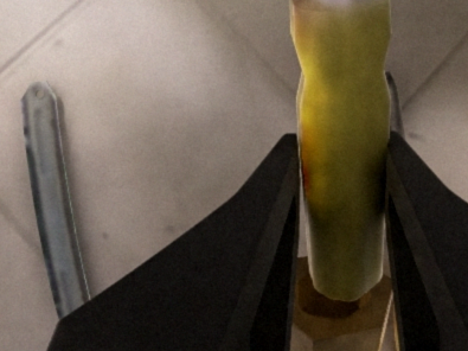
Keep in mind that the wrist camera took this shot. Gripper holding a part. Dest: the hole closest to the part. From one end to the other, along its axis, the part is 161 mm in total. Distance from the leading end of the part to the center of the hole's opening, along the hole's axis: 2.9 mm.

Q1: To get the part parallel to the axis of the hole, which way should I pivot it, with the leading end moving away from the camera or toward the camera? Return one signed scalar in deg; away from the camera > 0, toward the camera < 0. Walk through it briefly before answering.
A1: If it were straight, the part would be seen about 41° from end-on
It's seen about 38° from end-on
Its rear end leans 41 - 38 = 3° toward the camera, so its leading end points away from the camera
Final answer: -3
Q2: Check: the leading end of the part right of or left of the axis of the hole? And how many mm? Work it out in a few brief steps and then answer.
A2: Leading end at (346, 285), hole at (332, 291)
Gap along the axis ≈ 2.9 mm
Pushed straight in, it lands at (345, 291)
Its miss has a component of 13.0 px right
Scale that way ≈ 3.56 px/mm
Offset = 13.0 / 3.56 = 3.7 mm
Final answer: Right, 3.7 mm
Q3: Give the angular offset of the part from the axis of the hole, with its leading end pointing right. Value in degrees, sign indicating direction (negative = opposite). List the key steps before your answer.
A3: Leading end at (346, 285)
50 mm back along its center line: (345, 148)
If it were straight, that would be at (359, 142)
The difference has a component of 13.8 px left
At about 4.45 px/mm, that's 13.8 / 4.45 = 3.1 mm
Its rear end leans asin(3.1 / 50) = 4° that way, so its leading end points right
Final answer: 4
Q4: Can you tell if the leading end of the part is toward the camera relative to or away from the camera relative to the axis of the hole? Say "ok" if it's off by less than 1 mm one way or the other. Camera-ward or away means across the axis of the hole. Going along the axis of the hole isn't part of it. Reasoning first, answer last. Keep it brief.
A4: Leading end at (346, 285), hole at (332, 291)
Gap along the axis ≈ 2.9 mm
Pushed straight in, it lands at (345, 291)
Its miss has a component of 1.0 px away from the camera
Scale that way ≈ 2.54 px/mm
Offset = 1.0 / 2.54 = 0.4 mm
Final answer: ok
